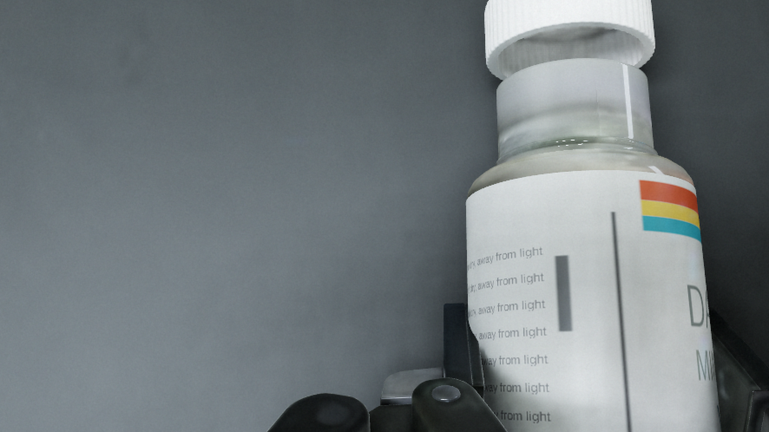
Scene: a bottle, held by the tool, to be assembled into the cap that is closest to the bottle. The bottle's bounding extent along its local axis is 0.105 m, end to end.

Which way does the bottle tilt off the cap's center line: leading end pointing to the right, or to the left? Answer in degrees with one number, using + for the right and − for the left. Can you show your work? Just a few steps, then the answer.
Leading end at [570, 90]
50 mm back along its center line: [583, 304]
If it were straight, that would be at [584, 304]
The difference has a component of 0.8 px to the left
At about 4.7 px/mm, that's 0.8 / 4.7 = 0.2 mm
Its rear end leans asin(0.2 / 50) = 0° that way
Answer: 0
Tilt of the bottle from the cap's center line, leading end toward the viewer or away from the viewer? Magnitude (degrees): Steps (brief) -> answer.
If it were straight, the bottle would be seen about 69° from end-on
It's seen about 68° from end-on
Its rear end leans 69 - 68 = 1° toward the viewer, so its leading end points away from the viewer
Answer: 1° away
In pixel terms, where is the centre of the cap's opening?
[569, 59]
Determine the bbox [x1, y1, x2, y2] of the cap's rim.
[495, 26, 644, 86]
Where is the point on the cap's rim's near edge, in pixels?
[567, 27]
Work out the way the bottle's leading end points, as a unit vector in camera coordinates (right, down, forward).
[-0.01, -0.96, 0.26]
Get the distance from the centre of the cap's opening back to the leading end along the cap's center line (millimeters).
8.6
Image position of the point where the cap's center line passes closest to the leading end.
[571, 92]
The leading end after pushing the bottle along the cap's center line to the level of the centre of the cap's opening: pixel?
[568, 56]
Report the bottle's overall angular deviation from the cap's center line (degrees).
1
